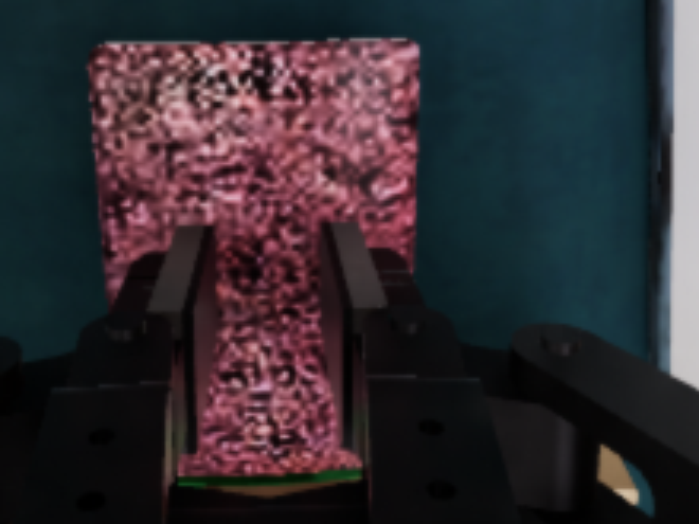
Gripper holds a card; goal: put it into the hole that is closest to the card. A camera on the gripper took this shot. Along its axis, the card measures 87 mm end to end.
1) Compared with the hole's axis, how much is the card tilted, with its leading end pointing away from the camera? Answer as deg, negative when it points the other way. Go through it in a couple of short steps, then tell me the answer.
If it were straight, the card would be seen about 45° from end-on
It's seen about 49° from end-on
Its tail end leans 49 - 45 = 4° away from the camera, so its leading end points towards the camera
Final answer: -4

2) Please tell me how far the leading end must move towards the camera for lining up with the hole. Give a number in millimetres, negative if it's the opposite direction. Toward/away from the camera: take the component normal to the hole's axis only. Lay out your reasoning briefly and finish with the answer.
Leading end at [265, 470], hole at [261, 476]
Gap along the axis ≈ 0.7 mm
Pushed straight in, it lands at [265, 473]
Its miss has a component of 2.3 px away from the camera
Scale that way ≈ 3.94 px/mm
Offset = 2.3 / 3.94 = 0.6 mm
Final answer: 0.6

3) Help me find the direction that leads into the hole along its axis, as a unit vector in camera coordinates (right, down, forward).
[0.00, 0.94, 0.33]

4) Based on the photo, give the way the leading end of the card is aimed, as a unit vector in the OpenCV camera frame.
[0.01, 0.96, 0.27]

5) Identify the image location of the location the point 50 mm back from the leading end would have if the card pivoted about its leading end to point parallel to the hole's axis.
[260, 250]

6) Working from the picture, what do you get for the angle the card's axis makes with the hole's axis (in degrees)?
4 degrees
